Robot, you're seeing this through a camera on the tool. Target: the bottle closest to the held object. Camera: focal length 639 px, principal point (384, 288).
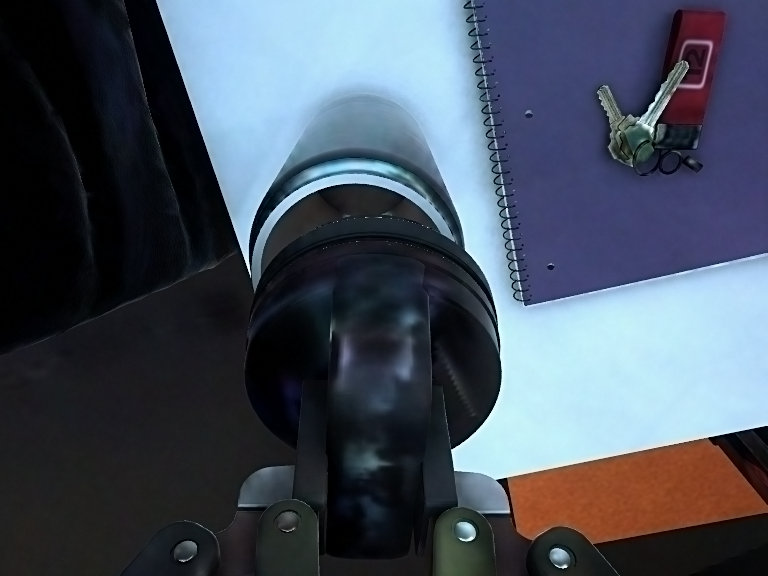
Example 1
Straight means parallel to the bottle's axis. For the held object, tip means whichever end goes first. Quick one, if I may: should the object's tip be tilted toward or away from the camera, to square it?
Away

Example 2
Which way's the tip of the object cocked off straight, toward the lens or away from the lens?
Toward

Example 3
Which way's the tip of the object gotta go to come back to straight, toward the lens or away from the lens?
Away

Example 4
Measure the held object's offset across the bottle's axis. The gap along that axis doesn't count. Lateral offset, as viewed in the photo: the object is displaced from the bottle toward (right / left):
Right

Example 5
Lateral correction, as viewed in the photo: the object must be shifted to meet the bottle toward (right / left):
Left
